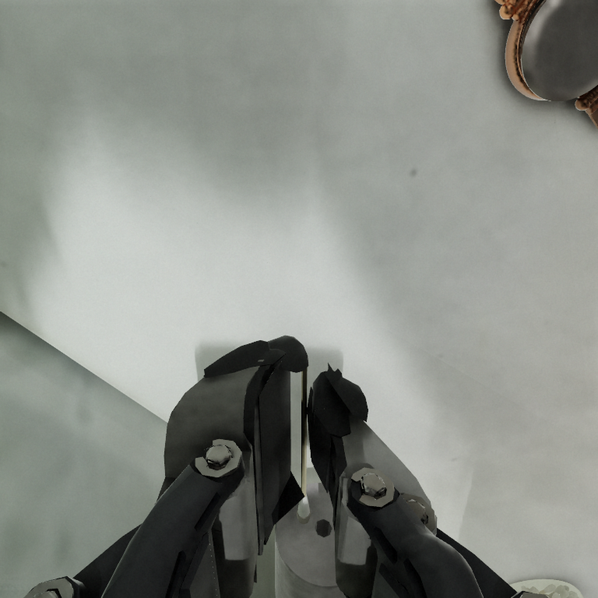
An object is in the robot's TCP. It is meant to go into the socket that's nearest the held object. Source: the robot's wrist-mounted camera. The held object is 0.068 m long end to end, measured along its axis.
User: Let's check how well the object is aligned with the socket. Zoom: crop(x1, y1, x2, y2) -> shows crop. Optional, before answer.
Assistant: crop(240, 460, 360, 580)
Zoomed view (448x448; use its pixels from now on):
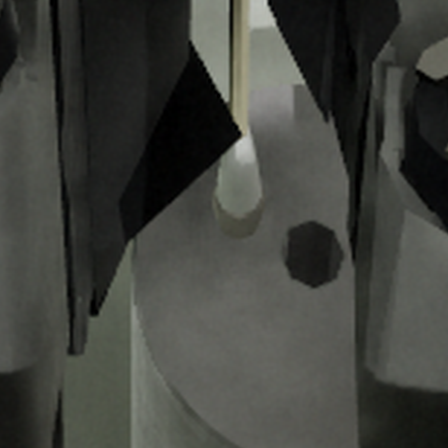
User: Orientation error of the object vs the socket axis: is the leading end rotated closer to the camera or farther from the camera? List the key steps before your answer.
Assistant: Leading end at (238, 231)
20 mm back along its center line: (239, 74)
If it were straight, that would be at (246, 116)
The difference has a component of 44.4 px farther from the camera
At about 9.43 px/mm, that's 44.4 / 9.43 = 4.7 mm
Its rear end leans asin(4.7 / 20) = 14° that way, so its leading end points closer to the camera
=> Closer
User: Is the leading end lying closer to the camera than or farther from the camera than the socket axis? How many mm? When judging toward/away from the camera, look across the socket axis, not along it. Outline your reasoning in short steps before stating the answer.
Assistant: Leading end at (238, 231), socket at (312, 253)
Gap along the axis ≈ 4.9 mm
Pushed straight in, it lands at (236, 256)
Its miss has a component of 15.4 px closer to the camera
Scale that way ≈ 9.77 px/mm
Offset = 15.4 / 9.77 = 1.6 mm
=> 1.6 mm closer
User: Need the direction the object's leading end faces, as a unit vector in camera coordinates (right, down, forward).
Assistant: [0.00, 0.97, 0.24]
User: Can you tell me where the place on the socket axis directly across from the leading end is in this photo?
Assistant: (315, 228)
